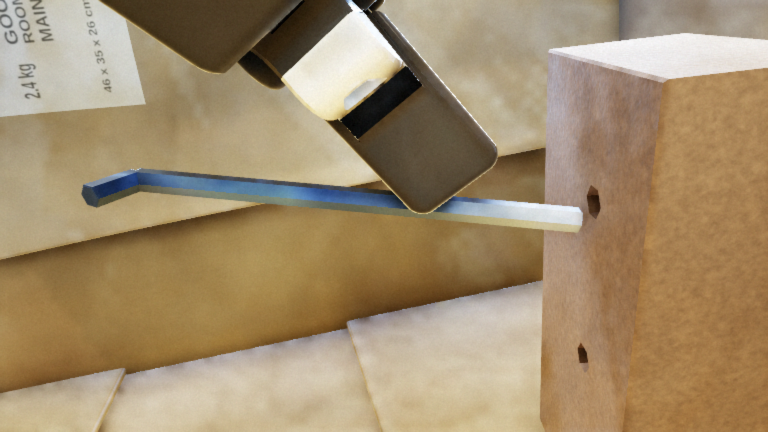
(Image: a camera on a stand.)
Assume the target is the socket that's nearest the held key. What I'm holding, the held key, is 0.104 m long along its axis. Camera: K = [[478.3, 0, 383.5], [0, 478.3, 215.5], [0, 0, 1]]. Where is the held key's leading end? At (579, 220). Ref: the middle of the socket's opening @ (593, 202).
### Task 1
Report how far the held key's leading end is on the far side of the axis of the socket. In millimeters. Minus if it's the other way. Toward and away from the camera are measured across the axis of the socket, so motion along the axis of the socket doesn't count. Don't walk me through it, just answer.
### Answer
2.8
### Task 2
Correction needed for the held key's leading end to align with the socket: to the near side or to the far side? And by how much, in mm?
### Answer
2.8 mm to the near side
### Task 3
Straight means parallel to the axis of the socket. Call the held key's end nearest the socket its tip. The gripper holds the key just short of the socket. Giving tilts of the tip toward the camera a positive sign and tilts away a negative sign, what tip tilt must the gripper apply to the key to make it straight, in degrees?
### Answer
-2°
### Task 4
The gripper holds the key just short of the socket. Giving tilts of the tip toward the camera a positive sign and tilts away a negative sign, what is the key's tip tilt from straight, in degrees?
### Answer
+2°
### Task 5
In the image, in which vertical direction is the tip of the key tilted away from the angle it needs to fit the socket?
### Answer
Down
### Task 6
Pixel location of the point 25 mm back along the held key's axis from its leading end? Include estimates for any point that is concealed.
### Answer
(460, 209)
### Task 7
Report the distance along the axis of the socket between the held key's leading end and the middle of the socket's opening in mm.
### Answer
2.3 mm
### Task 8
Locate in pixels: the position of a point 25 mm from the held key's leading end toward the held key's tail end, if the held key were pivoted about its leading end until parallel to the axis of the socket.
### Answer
(460, 232)
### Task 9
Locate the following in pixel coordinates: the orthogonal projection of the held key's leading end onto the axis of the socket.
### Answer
(582, 203)
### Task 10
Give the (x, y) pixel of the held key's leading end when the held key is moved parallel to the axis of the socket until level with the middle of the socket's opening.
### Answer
(590, 218)
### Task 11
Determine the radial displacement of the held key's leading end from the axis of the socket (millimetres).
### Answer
4.4
